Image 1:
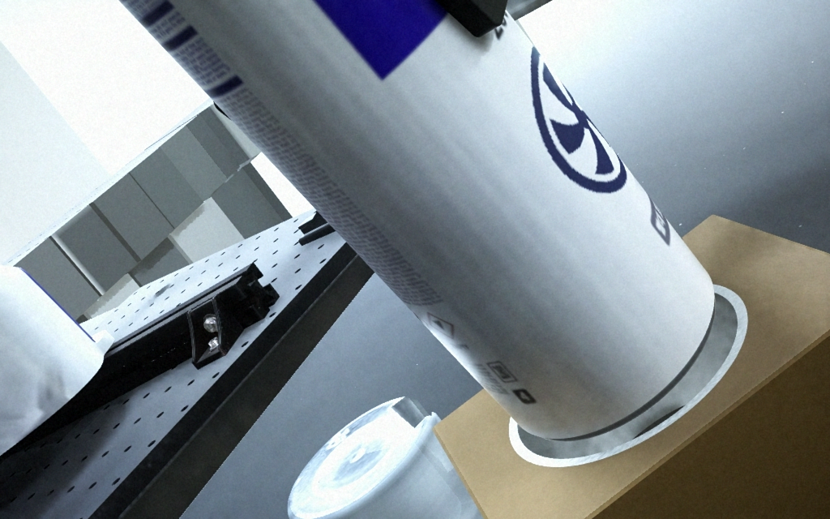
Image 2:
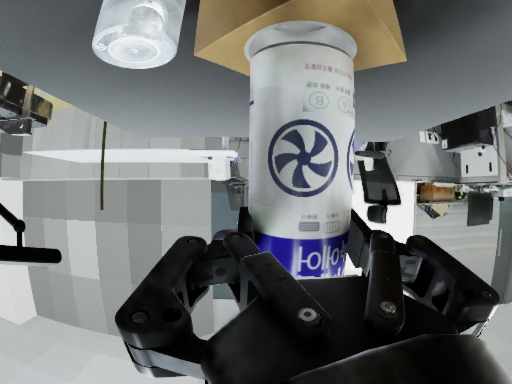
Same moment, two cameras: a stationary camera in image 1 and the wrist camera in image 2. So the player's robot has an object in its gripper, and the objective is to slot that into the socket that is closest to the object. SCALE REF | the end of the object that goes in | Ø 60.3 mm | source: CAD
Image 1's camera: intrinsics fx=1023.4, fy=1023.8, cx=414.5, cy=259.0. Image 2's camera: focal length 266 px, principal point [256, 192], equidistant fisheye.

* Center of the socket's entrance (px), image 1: [622, 369]
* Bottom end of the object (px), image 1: [612, 350]
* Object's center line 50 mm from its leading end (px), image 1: [493, 210]
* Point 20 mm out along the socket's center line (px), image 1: [580, 309]
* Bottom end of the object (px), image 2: [301, 59]
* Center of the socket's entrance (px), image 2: [300, 52]
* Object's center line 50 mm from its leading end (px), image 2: [301, 142]
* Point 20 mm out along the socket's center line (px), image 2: [302, 82]
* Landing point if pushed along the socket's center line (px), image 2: [301, 52]
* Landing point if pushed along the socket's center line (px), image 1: [623, 366]
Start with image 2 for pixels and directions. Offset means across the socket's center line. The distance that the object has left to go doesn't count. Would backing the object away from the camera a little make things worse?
No
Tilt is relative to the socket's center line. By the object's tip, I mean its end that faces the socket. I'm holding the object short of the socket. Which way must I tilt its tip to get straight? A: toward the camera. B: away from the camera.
B
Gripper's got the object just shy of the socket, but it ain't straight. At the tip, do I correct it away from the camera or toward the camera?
Away
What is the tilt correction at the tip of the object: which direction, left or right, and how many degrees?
Left, 2°
